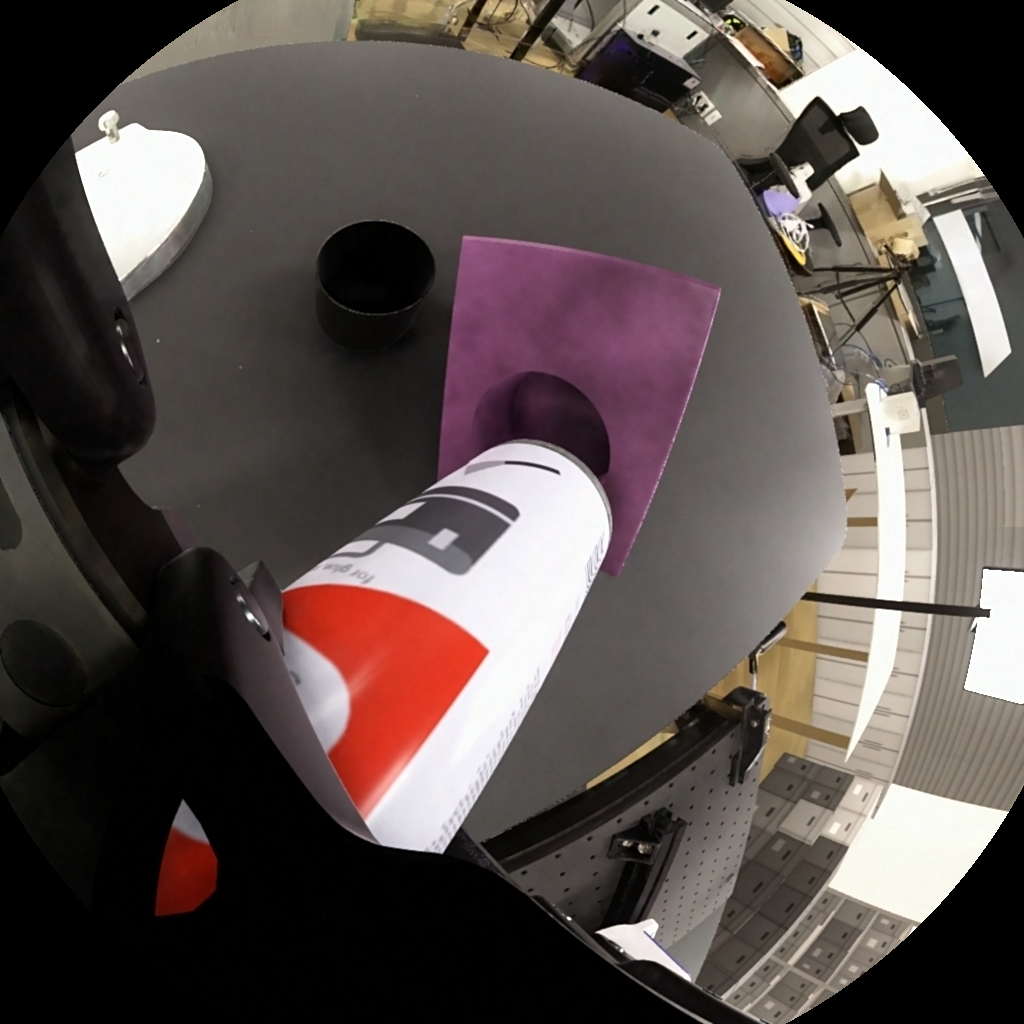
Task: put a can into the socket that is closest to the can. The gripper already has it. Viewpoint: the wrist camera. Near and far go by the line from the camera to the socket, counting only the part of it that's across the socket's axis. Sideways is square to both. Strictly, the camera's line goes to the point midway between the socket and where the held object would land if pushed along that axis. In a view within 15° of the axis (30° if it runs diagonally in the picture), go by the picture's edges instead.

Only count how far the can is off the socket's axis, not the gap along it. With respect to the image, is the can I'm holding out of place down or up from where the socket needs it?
down
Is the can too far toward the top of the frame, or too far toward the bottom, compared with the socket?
Too far toward the bottom
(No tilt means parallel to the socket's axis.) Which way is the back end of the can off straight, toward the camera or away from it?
Toward the camera, by 4°.
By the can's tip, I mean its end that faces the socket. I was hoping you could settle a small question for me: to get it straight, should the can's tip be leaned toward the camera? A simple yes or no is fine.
Yes
